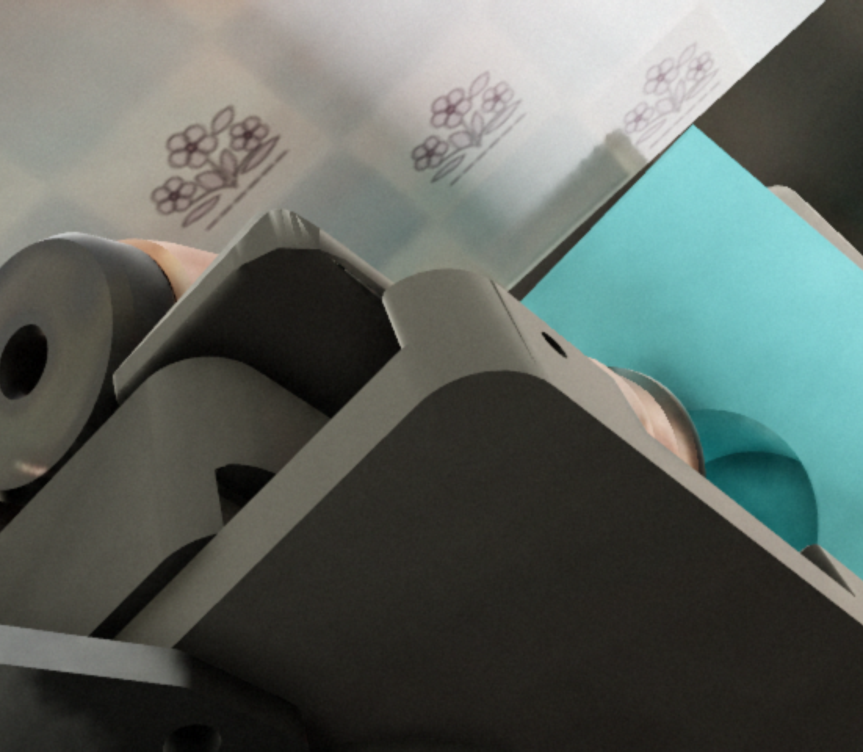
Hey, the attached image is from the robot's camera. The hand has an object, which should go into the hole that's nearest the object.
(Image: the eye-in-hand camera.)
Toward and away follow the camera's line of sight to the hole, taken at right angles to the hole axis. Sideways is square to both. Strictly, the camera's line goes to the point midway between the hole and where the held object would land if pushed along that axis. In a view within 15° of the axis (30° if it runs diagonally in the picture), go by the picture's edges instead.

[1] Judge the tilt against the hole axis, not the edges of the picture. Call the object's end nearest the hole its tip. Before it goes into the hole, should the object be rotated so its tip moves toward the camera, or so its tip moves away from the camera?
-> It should be rotated so its tip moves away from the camera.

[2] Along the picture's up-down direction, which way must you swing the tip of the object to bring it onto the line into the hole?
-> Downward

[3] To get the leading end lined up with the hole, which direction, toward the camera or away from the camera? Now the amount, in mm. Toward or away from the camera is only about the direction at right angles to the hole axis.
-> Toward, 17.5 mm

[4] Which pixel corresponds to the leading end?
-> (599, 491)

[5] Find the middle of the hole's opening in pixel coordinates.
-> (691, 534)

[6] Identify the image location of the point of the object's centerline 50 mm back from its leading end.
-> (433, 453)

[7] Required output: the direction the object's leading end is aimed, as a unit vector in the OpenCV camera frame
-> [0.54, 0.19, 0.82]

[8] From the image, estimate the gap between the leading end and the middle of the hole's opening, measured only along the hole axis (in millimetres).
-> 7.4 mm

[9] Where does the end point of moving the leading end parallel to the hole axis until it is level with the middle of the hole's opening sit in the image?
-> (614, 499)

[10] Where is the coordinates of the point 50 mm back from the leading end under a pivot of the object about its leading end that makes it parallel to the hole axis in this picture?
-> (474, 419)
